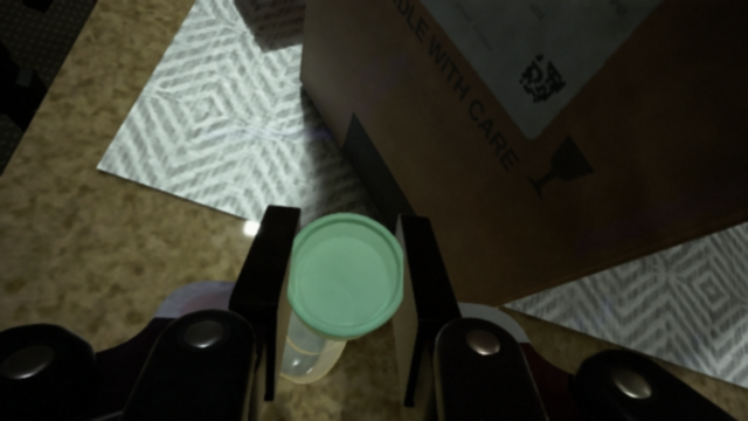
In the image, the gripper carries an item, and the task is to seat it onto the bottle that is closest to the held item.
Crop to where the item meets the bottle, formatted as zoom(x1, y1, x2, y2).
zoom(270, 210, 470, 410)
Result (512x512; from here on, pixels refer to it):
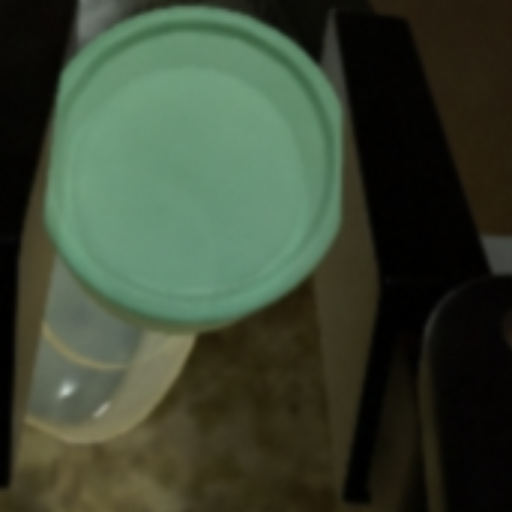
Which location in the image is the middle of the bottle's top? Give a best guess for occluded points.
(122, 274)
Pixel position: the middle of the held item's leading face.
(182, 200)
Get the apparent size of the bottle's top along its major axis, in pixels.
179 px
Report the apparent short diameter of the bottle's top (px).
171 px
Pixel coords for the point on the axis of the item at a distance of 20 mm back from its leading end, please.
(195, 156)
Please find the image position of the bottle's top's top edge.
(126, 188)
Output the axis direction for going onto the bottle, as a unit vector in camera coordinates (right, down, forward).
[-0.23, 0.35, 0.91]
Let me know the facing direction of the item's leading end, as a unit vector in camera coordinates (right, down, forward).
[-0.12, 0.34, 0.93]
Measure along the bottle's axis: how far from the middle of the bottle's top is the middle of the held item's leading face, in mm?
Unclear when looking along the axis: about 15 to 28 mm. A side view would settle it.
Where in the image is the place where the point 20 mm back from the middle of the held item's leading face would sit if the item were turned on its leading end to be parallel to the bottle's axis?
(223, 155)
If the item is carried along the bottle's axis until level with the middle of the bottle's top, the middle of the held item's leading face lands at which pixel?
(151, 233)
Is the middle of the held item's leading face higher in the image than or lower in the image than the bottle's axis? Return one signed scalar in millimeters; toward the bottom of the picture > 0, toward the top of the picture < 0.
-4.7
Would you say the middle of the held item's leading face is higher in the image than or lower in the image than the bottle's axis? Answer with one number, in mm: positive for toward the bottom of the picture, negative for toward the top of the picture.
-4.7
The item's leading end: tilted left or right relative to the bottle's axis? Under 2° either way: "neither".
Right
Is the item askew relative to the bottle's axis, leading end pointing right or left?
Right
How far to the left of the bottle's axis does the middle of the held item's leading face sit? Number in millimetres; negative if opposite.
-3.1
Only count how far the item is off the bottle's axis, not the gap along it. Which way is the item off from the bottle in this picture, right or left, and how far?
Right, 3.1 mm
